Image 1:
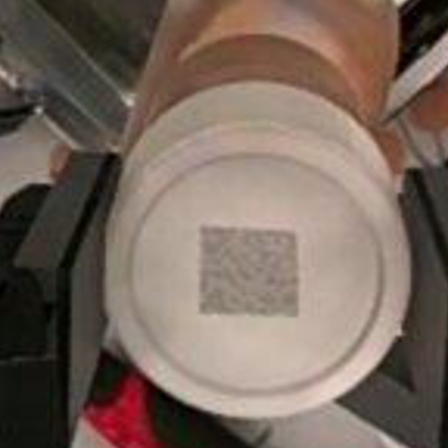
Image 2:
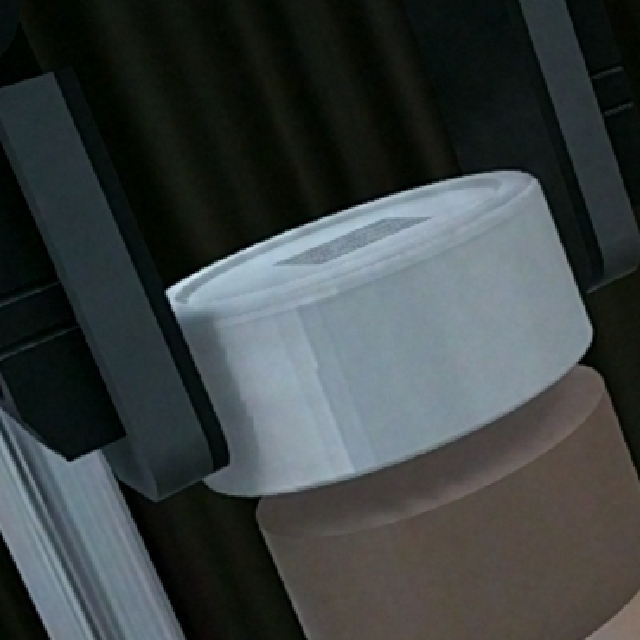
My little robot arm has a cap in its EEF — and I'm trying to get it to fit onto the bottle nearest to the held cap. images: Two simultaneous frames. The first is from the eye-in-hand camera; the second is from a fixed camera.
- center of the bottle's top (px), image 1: (256, 185)
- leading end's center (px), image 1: (256, 218)
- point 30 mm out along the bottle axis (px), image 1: (256, 282)
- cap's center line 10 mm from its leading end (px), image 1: (255, 249)
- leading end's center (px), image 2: (402, 398)
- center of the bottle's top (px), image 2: (432, 440)
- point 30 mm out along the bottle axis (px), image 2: (326, 165)
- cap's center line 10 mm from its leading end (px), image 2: (369, 309)
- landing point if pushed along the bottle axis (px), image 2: (418, 437)
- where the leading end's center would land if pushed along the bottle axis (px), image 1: (256, 205)
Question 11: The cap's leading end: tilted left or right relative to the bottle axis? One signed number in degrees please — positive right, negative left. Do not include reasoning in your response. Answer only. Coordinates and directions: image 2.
-1
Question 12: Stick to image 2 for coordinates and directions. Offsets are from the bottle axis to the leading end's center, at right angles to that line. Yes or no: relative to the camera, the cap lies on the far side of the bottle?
Yes
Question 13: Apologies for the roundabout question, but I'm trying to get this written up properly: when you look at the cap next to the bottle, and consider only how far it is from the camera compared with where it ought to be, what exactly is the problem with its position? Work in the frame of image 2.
It's too far from the camera
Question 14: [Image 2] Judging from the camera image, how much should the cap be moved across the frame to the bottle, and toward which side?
1.2 mm toward the right
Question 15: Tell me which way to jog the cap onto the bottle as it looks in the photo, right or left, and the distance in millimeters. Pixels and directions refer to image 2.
Right, 1.2 millimeters
